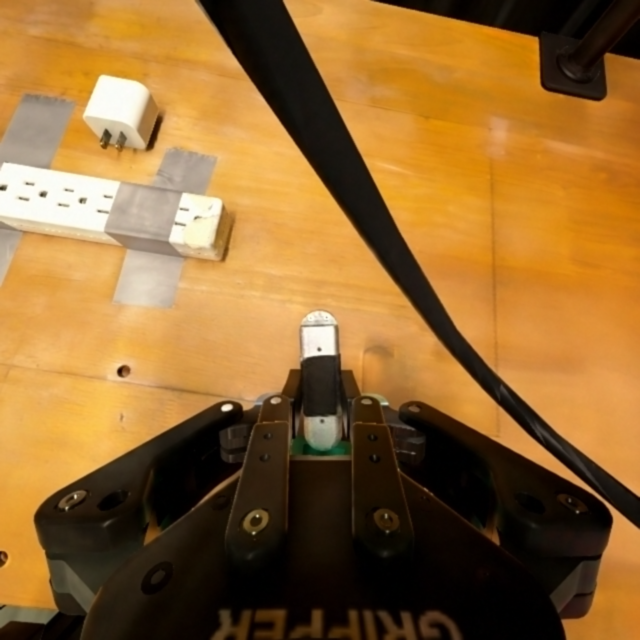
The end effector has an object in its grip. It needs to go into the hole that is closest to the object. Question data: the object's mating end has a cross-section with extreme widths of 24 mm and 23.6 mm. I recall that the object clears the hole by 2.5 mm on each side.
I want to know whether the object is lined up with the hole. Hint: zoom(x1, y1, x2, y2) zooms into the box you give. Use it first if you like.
zoom(210, 280, 470, 540)
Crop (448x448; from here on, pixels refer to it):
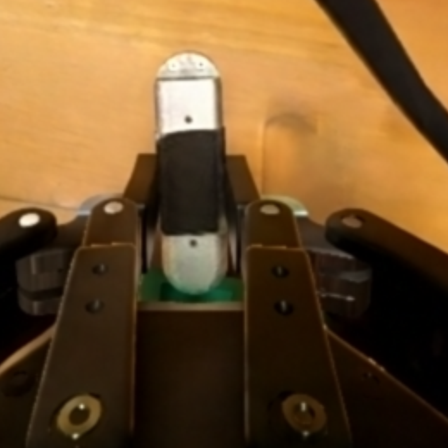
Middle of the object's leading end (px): (196, 277)
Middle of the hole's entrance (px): (197, 320)
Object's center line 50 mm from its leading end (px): (190, 152)
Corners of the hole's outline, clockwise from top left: (161, 281), (233, 292), (241, 366), (154, 354)
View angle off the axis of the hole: 41°
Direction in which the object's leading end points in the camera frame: [0.04, 0.99, 0.14]
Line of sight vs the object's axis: 56°
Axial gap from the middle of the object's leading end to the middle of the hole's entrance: 4 mm
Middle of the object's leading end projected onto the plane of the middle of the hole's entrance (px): (194, 284)

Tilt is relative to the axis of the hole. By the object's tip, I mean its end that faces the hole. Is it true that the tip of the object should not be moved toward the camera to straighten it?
Yes

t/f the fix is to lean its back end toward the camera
true

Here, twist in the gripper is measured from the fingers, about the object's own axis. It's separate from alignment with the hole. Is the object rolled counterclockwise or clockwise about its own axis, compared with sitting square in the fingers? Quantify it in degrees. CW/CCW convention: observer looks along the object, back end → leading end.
0°

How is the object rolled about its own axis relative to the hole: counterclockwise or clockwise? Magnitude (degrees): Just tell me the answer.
Clockwise, 1°

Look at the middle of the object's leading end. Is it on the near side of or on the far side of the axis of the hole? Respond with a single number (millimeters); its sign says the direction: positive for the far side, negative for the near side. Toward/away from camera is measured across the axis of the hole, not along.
+15

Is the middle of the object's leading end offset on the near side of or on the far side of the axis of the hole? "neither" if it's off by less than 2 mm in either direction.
Far side

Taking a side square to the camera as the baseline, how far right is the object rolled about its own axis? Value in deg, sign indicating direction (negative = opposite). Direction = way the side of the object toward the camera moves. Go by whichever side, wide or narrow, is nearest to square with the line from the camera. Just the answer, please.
-1
